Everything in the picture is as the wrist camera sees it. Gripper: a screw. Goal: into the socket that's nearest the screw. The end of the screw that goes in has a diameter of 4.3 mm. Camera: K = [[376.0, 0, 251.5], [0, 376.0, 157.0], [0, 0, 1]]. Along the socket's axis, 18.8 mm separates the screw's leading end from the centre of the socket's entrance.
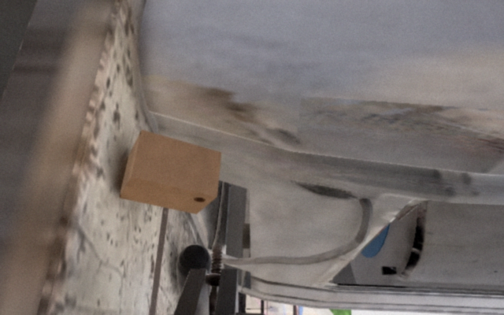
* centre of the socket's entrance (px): (199, 199)
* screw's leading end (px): (217, 244)
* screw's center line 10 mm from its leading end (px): (216, 267)
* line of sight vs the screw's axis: 66.5°
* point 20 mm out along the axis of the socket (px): (194, 244)
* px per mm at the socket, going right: 2.3
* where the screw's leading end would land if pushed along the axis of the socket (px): (221, 202)
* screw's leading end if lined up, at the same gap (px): (194, 241)
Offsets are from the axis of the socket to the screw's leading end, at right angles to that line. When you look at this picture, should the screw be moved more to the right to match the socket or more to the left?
left
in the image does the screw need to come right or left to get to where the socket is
left
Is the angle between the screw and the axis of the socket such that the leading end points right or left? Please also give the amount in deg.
0.2° left
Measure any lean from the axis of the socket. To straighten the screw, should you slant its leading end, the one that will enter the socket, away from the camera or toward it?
toward
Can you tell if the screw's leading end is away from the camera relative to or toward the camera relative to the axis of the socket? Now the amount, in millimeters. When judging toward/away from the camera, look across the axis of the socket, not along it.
1.3 mm away
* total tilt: 7.9°
